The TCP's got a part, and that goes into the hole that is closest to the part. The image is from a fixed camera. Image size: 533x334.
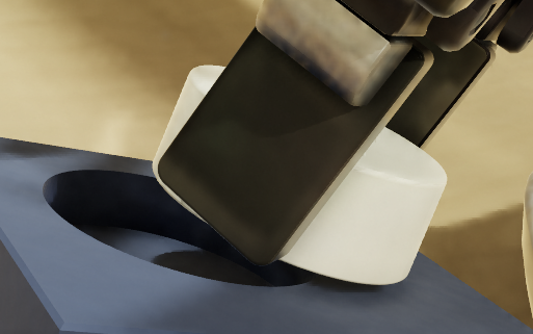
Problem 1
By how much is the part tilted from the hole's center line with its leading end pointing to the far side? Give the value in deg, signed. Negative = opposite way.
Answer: +1
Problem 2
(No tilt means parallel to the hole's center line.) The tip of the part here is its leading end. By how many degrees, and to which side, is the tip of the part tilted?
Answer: 6° to the left
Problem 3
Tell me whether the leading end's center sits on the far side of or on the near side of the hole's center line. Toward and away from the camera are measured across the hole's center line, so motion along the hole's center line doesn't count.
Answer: Far side
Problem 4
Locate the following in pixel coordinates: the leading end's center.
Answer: (279, 214)
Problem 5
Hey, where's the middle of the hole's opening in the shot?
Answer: (182, 222)
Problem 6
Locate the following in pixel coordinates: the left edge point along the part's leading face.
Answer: (153, 161)
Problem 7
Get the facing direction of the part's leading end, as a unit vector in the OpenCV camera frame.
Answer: [-0.36, 0.92, 0.13]
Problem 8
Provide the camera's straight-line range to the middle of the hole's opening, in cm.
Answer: 17.8 cm
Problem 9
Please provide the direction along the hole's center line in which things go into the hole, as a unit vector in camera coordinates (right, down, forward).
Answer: [-0.27, 0.96, 0.10]
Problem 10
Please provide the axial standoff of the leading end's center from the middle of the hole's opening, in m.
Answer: 0.004 m
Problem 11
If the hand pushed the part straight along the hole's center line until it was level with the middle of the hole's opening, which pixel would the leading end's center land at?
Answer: (271, 240)
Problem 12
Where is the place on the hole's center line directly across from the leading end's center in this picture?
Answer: (190, 196)
